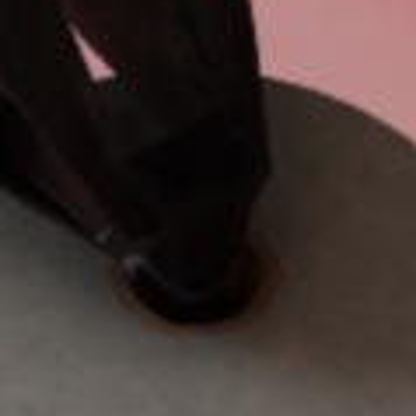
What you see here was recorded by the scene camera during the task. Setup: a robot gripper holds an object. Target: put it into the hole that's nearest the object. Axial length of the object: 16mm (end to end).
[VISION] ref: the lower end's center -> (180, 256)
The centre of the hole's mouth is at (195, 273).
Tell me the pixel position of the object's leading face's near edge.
(179, 305)
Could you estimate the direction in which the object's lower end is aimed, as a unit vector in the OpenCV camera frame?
[-0.19, 0.46, 0.87]
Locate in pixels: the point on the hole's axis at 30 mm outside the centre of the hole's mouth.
(195, 44)
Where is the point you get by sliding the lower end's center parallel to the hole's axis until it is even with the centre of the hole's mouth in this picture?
(180, 278)
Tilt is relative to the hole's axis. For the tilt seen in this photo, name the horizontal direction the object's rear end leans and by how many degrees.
Right, 6°
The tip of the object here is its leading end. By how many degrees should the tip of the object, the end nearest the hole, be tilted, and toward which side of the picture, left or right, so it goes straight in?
6° to the right
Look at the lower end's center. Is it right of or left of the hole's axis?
Left
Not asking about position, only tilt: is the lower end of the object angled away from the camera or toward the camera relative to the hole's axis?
Away
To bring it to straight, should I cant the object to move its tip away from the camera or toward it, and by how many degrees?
Tip toward the camera, 9°
